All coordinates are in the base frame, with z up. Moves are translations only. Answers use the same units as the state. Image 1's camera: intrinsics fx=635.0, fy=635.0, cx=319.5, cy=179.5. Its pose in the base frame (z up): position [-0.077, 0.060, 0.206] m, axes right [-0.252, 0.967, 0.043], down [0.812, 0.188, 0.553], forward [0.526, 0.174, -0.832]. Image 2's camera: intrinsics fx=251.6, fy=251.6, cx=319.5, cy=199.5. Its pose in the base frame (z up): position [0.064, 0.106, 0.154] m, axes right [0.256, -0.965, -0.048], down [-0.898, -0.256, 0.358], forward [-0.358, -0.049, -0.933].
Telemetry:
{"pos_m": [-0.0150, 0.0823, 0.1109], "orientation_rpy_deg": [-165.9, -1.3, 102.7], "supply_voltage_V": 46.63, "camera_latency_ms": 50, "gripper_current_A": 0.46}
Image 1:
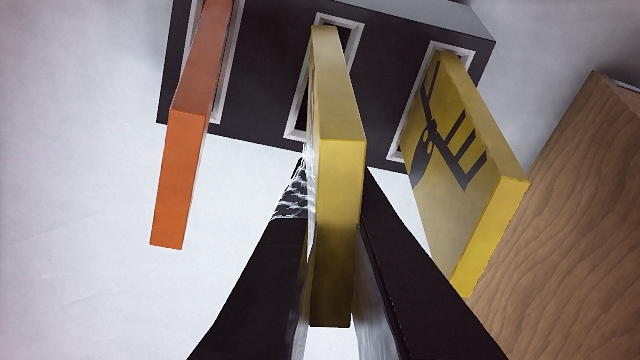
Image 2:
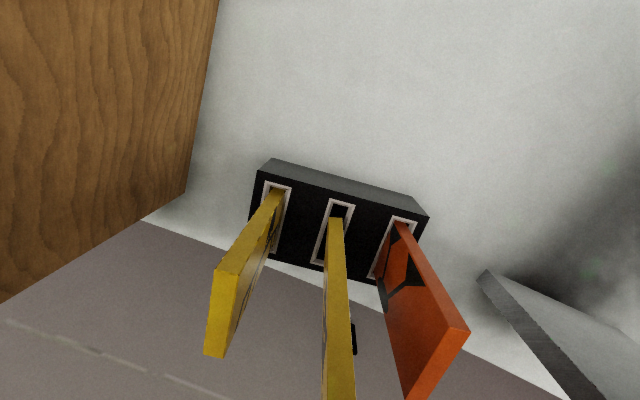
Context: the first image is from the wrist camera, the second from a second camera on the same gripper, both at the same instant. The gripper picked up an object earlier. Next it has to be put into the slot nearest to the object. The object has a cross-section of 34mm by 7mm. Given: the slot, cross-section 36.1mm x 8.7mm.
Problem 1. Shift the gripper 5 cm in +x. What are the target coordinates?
[0.0350, 0.0823, 0.1109]
